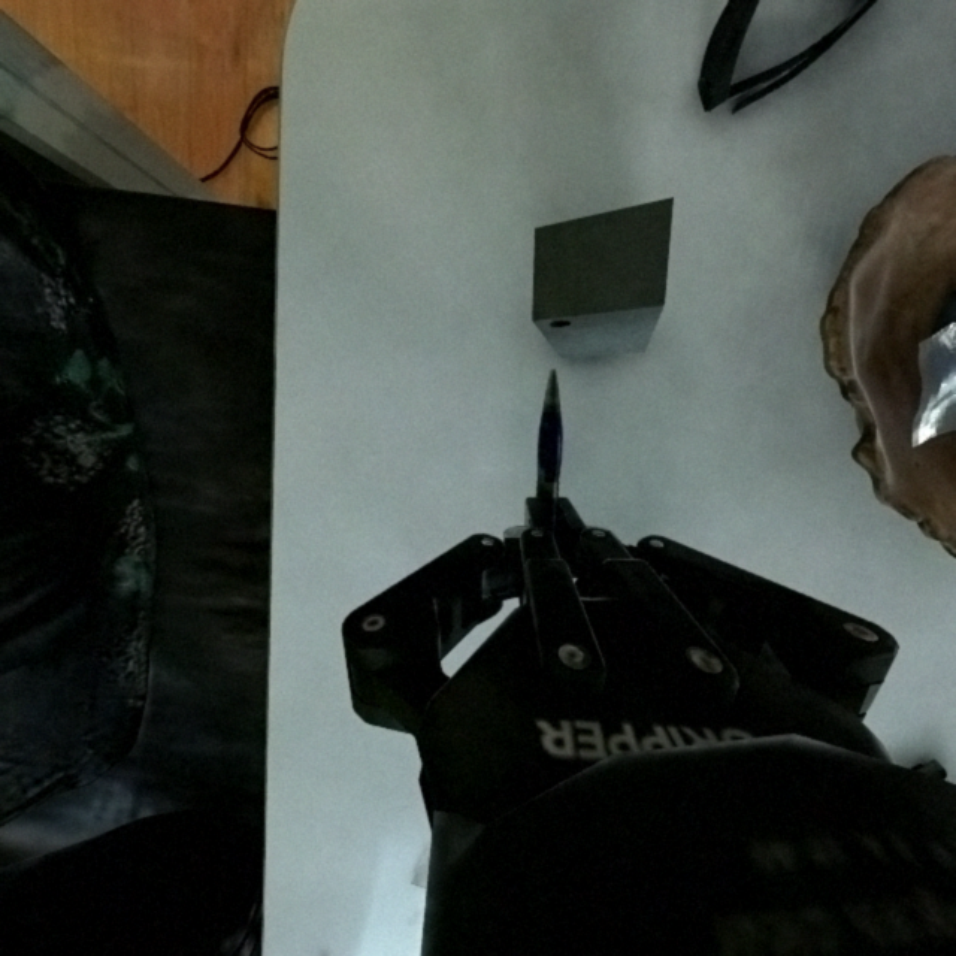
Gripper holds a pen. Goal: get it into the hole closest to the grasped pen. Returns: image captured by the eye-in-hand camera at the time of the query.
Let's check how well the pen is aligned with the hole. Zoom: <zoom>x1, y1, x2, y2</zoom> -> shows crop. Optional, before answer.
<zoom>450, 260, 620, 430</zoom>
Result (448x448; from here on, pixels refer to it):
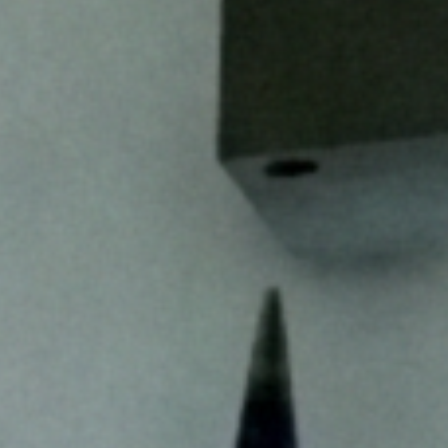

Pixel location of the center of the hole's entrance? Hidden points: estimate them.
(290, 168)

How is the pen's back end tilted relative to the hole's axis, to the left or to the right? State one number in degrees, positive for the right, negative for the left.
0

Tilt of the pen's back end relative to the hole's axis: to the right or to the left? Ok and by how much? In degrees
0 degrees

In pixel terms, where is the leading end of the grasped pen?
(272, 288)

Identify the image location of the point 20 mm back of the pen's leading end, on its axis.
(267, 406)

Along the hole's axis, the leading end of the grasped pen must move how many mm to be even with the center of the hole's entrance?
20 mm

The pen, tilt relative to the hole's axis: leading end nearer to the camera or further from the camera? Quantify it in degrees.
Nearer, 1 degree

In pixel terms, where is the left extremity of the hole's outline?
(262, 170)

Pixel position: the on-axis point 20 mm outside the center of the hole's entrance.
(285, 289)
